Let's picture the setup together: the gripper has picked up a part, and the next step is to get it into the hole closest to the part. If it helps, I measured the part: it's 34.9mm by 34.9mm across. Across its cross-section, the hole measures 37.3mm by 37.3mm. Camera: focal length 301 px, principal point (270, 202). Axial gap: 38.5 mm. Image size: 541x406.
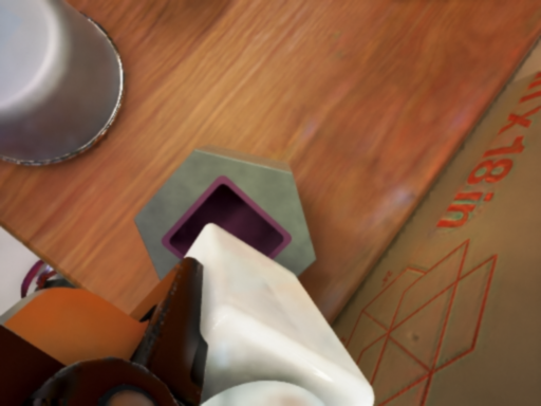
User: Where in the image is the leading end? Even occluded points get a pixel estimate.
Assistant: (224, 294)
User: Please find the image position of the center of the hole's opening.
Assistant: (226, 240)
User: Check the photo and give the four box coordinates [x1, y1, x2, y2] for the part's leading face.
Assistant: [144, 219, 297, 365]
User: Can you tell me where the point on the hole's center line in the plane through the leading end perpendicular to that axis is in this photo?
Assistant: (210, 285)
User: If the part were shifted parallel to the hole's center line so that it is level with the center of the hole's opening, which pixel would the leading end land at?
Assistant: (237, 246)
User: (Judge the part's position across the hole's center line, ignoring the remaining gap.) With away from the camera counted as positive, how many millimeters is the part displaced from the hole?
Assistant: 1.6 mm
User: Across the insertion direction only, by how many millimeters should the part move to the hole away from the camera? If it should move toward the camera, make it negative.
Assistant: -1.6 mm
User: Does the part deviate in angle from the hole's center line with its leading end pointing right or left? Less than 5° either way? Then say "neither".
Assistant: left
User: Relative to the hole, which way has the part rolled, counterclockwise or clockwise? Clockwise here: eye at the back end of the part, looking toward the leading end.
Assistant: counterclockwise
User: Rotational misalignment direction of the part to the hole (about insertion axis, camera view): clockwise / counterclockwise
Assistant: counterclockwise
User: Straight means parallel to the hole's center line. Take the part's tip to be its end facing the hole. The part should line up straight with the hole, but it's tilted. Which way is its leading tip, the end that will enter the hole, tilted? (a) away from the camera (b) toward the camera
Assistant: a
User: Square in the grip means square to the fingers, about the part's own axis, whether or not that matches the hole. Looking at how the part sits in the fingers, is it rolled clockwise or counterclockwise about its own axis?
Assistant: counterclockwise
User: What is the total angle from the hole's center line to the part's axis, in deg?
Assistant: 16
